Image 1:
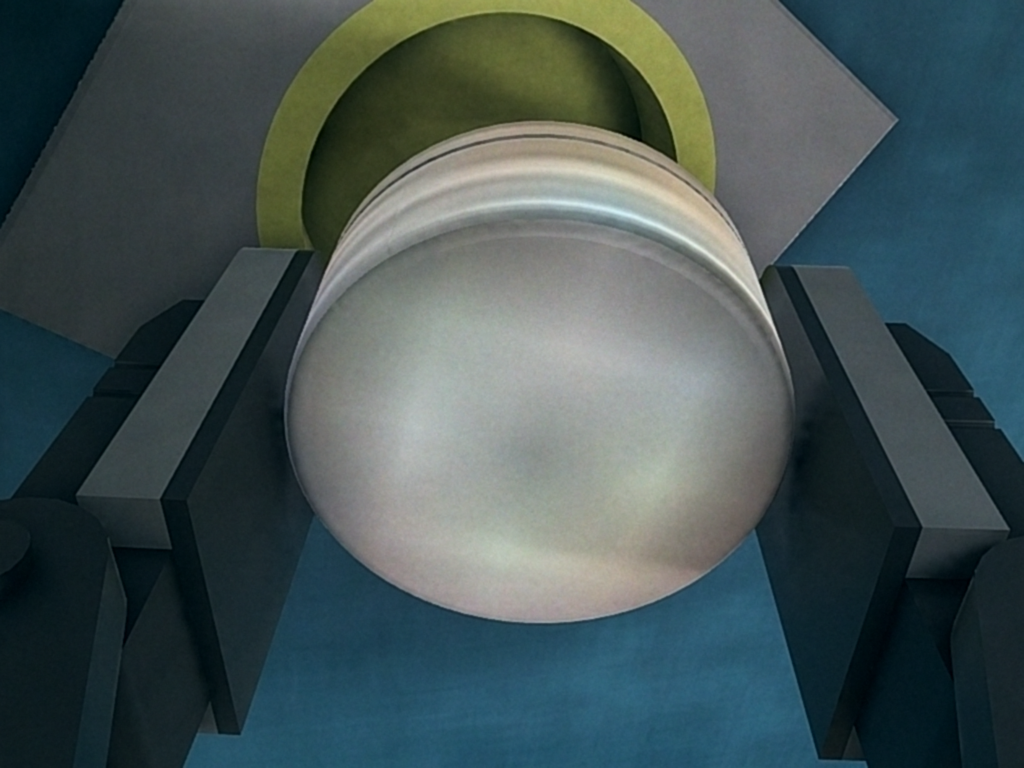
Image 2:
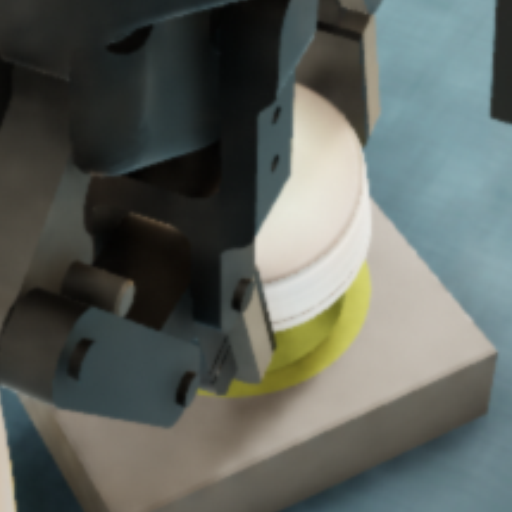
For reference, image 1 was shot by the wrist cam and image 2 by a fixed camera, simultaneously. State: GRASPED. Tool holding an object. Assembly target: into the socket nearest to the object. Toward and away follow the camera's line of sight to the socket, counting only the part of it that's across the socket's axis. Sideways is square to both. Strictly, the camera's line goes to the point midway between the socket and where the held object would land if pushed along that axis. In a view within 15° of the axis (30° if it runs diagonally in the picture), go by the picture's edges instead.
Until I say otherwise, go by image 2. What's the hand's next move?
Swing the object's back end 5° right and 15° away from the camera, pivoting on its leading end. Move the object 4.0 mm left and 2.1 mm away from the camera. Then slide it straight in.
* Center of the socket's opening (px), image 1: (497, 215)
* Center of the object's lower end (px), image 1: (538, 332)
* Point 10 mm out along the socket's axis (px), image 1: (520, 253)
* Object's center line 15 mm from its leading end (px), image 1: (537, 425)
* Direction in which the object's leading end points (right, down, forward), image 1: [0.03, -0.55, 0.83]
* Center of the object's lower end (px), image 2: (252, 226)
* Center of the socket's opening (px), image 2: (230, 283)
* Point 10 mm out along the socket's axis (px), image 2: (229, 248)
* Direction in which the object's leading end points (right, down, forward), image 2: [0.18, 0.43, 0.88]
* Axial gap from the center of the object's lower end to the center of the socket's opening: 18.2 mm
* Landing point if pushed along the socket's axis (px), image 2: (252, 292)
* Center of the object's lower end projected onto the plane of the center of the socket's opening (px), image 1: (495, 253)
